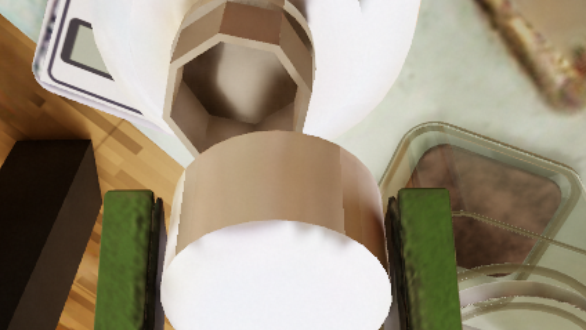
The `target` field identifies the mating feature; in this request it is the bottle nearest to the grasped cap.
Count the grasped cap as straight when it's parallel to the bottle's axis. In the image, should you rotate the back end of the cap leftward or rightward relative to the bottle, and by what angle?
Leftward, 2°
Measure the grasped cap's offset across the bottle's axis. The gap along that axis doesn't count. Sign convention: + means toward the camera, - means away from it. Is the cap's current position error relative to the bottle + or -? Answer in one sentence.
The error is -.
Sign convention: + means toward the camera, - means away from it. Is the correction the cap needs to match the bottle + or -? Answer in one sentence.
The correction is +.
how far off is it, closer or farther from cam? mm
farther, 5.0 mm
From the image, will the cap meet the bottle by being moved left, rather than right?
Yes
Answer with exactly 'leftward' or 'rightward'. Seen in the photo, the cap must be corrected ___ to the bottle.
leftward
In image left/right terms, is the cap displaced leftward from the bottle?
No
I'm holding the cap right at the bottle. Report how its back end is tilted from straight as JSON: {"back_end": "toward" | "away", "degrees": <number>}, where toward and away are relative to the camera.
{"back_end": "away", "degrees": 12}
